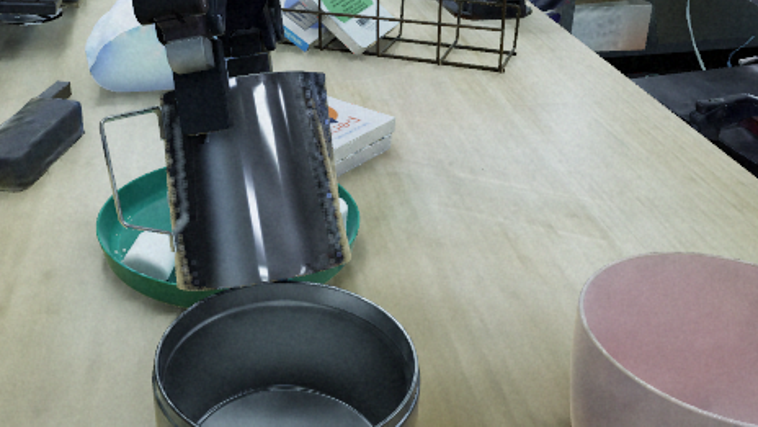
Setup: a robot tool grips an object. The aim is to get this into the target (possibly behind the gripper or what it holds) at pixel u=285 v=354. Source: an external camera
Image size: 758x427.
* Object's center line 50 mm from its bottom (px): (246, 162)
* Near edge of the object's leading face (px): (256, 284)
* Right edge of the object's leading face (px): (351, 257)
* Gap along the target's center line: 22 mm
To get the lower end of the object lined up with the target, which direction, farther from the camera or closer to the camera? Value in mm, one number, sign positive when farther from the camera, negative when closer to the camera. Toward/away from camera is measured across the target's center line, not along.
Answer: -30
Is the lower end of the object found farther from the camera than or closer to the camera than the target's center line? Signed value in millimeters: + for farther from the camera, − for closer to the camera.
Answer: 30
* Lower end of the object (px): (264, 272)
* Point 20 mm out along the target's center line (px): (285, 315)
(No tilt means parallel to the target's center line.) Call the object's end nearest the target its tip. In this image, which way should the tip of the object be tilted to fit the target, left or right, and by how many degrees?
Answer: Left, 9 degrees
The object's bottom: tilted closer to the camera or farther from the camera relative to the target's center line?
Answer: Closer
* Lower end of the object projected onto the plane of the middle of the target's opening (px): (265, 312)
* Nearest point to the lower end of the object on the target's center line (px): (285, 311)
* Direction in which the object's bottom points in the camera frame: [0.16, 0.99, -0.04]
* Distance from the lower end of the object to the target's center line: 31 mm
